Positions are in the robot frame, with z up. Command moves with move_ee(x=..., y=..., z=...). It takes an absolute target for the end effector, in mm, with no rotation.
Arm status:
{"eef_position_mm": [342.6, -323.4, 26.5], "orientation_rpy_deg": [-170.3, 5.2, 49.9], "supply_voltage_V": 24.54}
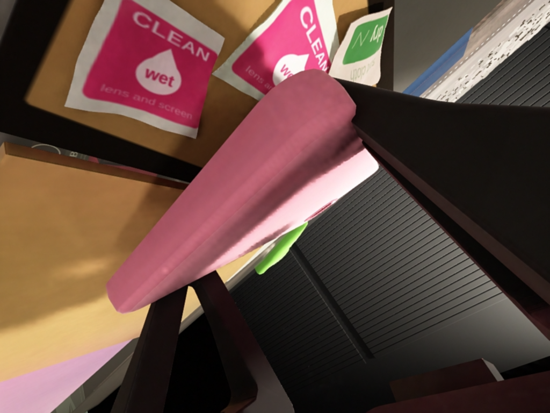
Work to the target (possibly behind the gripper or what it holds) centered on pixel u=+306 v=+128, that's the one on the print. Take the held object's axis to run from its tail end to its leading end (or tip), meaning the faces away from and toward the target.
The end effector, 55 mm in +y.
move_ee(x=342.6, y=-268.4, z=26.5)
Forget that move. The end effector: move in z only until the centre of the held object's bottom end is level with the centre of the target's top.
move_ee(x=342.6, y=-323.4, z=6.7)
